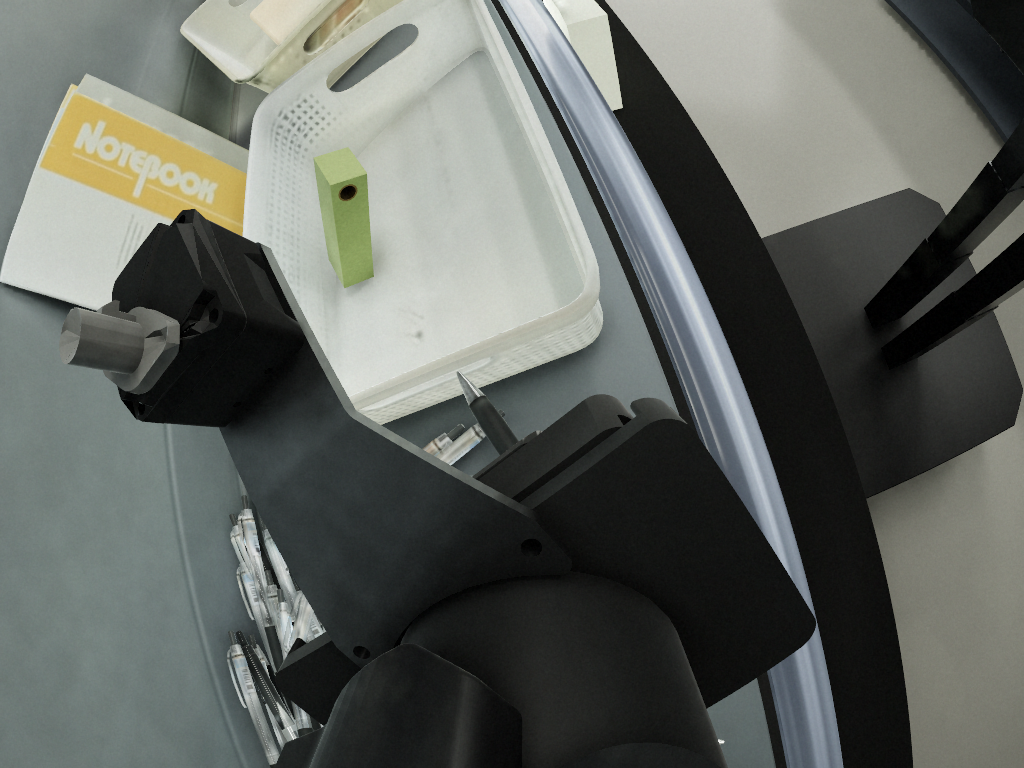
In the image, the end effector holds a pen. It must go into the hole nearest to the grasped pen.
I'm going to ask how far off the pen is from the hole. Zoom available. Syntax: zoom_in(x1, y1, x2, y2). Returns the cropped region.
zoom_in(220, 120, 590, 490)
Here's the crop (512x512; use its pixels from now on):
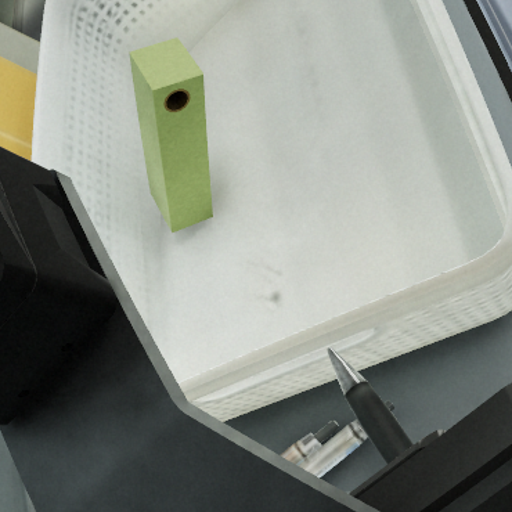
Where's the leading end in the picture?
(329, 348)
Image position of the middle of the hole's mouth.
(177, 100)
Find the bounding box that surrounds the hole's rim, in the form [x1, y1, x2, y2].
[166, 91, 187, 110]
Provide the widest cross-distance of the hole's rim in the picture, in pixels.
23 px
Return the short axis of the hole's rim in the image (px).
17 px
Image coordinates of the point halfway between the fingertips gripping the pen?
(432, 498)
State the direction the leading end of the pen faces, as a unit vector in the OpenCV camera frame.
[-0.55, -0.77, 0.33]
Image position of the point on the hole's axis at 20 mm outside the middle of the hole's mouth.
(196, 130)
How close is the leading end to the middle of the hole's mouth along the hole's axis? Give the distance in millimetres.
124.2 mm
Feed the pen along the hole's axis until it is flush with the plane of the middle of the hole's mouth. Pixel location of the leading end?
(168, 101)
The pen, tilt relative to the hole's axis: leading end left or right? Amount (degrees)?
0 deg
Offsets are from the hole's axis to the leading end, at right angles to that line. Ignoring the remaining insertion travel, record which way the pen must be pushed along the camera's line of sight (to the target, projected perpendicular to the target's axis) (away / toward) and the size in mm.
Away, 1.9 mm
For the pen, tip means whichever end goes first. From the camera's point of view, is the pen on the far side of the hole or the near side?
The near side
